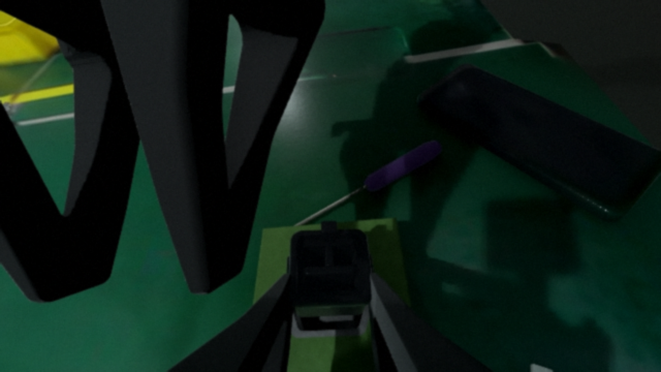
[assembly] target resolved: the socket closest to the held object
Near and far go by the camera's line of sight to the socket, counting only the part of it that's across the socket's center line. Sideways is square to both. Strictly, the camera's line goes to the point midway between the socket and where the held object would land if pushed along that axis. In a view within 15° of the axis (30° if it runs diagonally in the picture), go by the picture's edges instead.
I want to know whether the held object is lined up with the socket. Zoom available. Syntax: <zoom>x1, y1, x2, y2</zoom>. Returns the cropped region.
<zoom>250, 230, 390, 370</zoom>
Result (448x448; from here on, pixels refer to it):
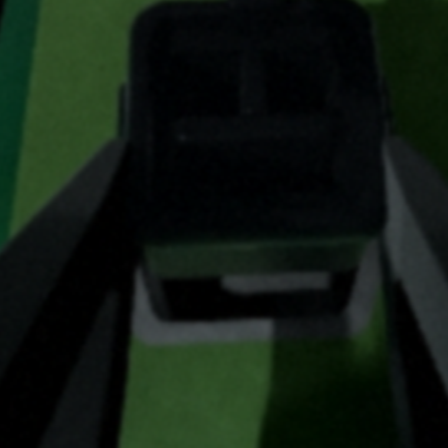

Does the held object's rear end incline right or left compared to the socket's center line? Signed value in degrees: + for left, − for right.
-9.0

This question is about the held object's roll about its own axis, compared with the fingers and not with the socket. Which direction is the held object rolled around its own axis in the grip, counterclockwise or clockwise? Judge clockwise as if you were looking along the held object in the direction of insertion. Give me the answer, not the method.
counterclockwise

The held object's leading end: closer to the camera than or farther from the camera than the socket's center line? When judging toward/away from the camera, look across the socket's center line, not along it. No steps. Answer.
closer

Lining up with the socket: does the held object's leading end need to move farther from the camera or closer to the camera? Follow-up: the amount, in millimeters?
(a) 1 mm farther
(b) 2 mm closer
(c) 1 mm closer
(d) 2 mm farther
d

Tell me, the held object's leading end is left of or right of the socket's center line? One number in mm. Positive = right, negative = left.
3

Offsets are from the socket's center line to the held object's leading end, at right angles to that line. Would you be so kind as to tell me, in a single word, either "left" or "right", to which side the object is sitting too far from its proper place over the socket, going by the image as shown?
right
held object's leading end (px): (251, 174)
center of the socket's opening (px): (248, 218)
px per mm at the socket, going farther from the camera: 6.5
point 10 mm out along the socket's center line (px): (238, 198)
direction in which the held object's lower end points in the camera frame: [-0.03, 0.60, 0.80]
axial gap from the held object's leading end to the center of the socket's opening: 22 mm
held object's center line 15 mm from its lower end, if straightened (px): (234, 134)
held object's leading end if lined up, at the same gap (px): (225, 172)
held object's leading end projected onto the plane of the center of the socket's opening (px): (272, 219)
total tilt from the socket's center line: 9.6°
